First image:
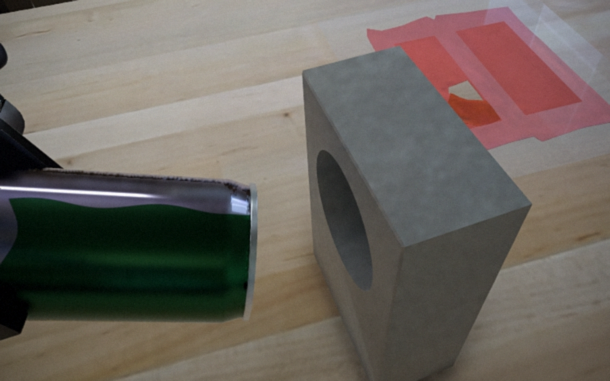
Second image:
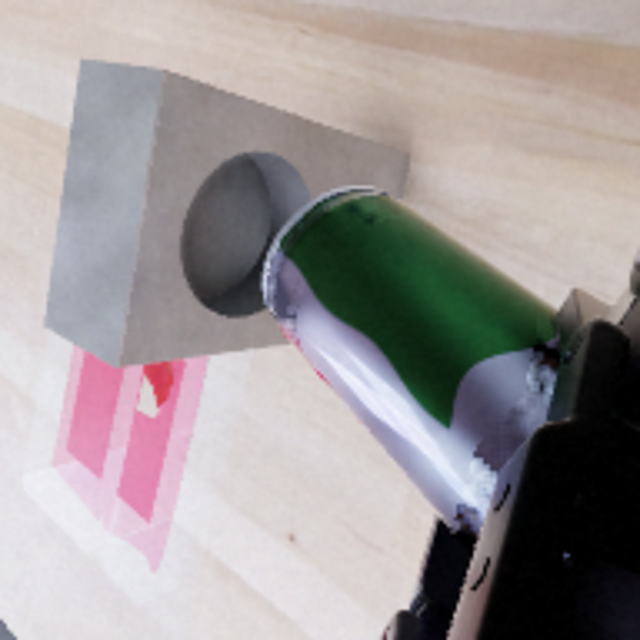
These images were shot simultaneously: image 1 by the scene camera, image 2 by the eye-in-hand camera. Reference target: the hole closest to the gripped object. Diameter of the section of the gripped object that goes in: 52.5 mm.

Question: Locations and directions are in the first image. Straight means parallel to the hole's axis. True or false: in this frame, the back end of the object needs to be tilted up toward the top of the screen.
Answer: False

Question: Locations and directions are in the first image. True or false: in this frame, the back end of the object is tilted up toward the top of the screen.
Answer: True

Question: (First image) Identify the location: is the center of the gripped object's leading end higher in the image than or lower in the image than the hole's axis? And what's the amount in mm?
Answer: 0 mm
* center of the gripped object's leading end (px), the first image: (251, 250)
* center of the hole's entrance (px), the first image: (342, 220)
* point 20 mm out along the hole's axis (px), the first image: (292, 236)
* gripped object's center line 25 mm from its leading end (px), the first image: (182, 248)
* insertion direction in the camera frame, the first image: [0.94, -0.29, 0.18]
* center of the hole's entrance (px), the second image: (254, 236)
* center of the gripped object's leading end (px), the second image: (339, 262)
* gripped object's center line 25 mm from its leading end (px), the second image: (387, 305)
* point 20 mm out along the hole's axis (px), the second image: (298, 250)
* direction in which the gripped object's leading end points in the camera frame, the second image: [-0.61, -0.50, 0.61]
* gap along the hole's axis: 37 mm
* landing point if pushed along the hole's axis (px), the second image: (255, 235)
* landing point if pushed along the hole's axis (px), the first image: (342, 221)
